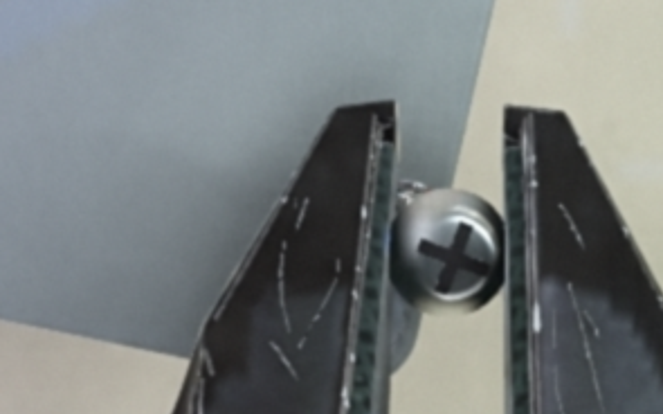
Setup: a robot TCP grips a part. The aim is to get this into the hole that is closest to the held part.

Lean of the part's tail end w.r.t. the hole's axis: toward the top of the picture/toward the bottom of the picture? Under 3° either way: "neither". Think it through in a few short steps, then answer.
Leading end at (403, 209)
20 mm back along its center line: (444, 248)
If it were straight, that would be at (441, 250)
The difference has a component of 1.7 px toward the top of the picture
At about 17.26 px/mm, that's 1.7 / 17.26 = 0.1 mm
Its tail end leans asin(0.1 / 20) = 0° that way
Answer: neither
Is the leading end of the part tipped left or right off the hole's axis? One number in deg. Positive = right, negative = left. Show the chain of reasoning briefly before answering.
Leading end at (403, 209)
20 mm back along its center line: (444, 248)
If it were straight, that would be at (441, 250)
The difference has a component of 2.5 px right
At about 17.1 px/mm, that's 2.5 / 17.1 = 0.1 mm
Its tail end leans asin(0.1 / 20) = 0° that way
Answer: 0
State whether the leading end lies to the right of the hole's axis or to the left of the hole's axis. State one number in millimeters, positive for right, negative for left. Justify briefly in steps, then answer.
Leading end at (403, 209), hole at (345, 315)
Gap along the axis ≈ 1.5 mm
Pushed straight in, it lands at (401, 206)
Its miss has a component of 56.3 px right
Scale that way ≈ 14.41 px/mm
Offset = 56.3 / 14.41 = 3.9 mm
Answer: 3.9
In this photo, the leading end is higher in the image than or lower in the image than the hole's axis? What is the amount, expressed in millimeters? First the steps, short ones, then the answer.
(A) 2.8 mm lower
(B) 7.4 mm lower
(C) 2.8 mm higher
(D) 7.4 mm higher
Leading end at (403, 209), hole at (345, 315)
Gap along the axis ≈ 1.5 mm
Pushed straight in, it lands at (401, 206)
Its miss has a component of 107.6 px toward the top of the picture
Scale that way ≈ 14.48 px/mm
Offset = 107.6 / 14.48 = 7.4 mm
Answer: D
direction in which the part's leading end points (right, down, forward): [-0.13, 0.01, 0.99]
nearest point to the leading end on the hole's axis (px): (346, 319)
